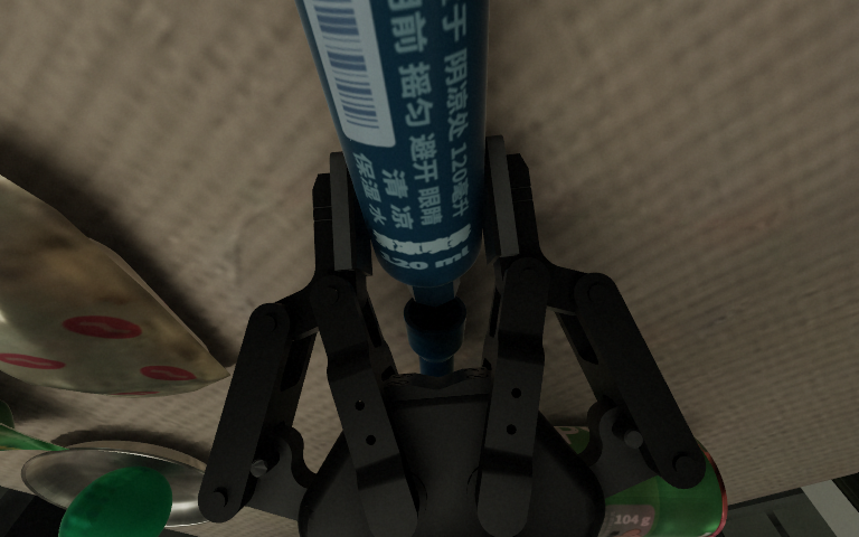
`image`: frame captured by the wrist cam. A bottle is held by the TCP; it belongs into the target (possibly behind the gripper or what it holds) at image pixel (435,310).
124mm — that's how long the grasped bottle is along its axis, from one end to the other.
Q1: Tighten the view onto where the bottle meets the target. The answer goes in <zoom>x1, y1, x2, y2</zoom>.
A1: <zoom>240, 50, 570, 380</zoom>
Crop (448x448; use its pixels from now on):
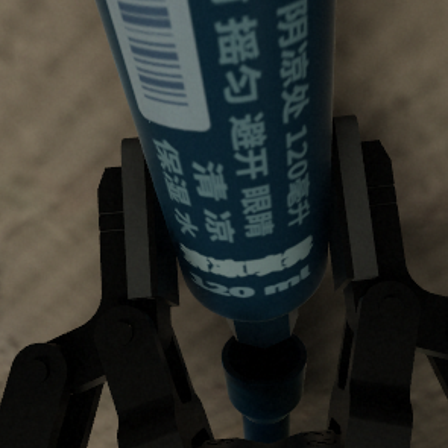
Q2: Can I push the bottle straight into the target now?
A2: Not yet. Swing the bottle's back end 3° right and 14° to the far side, pivoting on its leading end. Shift the bottle 2.3 mm to the near side. Then guide it straight in.
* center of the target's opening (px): (264, 353)
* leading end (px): (262, 318)
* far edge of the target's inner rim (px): (263, 328)
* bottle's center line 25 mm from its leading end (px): (255, 265)
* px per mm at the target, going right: 3.1
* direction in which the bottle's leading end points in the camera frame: [0.09, 0.62, 0.78]
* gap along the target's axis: 12.9 mm
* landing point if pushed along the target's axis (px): (263, 348)
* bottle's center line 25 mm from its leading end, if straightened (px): (260, 251)
